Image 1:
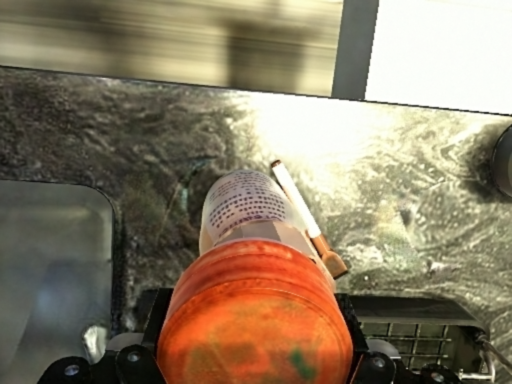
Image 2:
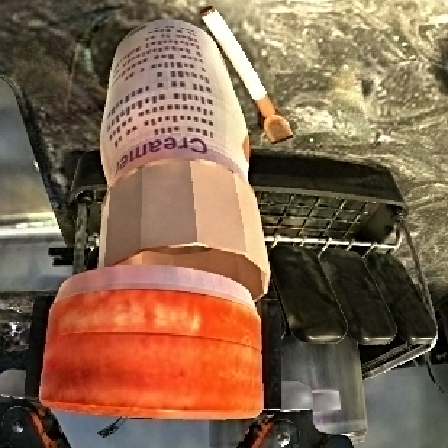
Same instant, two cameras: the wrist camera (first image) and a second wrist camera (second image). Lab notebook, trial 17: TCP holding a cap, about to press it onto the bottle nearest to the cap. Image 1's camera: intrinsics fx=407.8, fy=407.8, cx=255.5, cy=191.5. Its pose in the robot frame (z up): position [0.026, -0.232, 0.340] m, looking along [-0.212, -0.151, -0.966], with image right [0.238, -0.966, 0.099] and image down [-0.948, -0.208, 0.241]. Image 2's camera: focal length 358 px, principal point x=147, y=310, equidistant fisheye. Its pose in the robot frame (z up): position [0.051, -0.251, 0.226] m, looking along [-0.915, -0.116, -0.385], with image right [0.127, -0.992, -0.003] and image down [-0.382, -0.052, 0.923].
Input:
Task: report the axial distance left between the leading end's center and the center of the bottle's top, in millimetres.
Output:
7.0
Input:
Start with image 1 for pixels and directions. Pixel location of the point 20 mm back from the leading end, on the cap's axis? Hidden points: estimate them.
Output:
x=253, y=333
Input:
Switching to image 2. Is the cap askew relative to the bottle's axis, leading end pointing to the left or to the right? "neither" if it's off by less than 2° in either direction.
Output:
Right
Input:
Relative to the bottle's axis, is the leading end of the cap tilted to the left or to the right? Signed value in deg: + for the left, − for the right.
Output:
-3
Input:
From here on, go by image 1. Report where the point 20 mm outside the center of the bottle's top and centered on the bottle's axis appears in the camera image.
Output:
x=278, y=333
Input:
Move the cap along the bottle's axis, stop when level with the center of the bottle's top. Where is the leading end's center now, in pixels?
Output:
x=250, y=294
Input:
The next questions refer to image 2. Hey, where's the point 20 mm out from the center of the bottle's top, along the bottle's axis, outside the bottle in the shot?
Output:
x=185, y=342
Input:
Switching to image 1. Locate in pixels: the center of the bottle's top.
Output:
x=271, y=308
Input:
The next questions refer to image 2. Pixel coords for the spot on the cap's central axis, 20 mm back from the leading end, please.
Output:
x=152, y=358
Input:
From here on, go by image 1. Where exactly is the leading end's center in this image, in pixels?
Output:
x=252, y=302
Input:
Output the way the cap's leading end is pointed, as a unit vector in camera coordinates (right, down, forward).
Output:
[-0.03, -0.37, 0.93]
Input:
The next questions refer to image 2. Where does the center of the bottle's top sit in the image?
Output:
x=183, y=290
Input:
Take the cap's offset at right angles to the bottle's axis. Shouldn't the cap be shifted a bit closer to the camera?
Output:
No
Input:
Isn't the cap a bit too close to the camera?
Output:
Yes
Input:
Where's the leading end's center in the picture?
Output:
x=155, y=300
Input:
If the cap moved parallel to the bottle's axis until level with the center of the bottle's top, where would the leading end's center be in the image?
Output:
x=155, y=282
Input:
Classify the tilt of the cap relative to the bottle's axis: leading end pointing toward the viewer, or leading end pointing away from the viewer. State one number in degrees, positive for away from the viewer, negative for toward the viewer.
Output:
-8
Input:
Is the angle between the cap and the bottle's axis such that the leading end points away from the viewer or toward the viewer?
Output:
Toward
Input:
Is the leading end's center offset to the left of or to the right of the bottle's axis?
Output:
Left
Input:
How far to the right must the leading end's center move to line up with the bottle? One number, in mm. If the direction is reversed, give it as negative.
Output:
10.2
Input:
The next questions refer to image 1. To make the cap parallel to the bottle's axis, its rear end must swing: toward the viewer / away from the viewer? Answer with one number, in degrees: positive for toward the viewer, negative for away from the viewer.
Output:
7
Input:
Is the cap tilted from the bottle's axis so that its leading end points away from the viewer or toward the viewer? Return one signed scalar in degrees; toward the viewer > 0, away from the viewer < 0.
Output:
7
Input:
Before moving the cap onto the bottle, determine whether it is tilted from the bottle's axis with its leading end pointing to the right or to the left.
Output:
Right
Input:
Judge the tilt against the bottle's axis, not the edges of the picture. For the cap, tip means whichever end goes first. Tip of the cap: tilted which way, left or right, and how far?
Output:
5° to the right
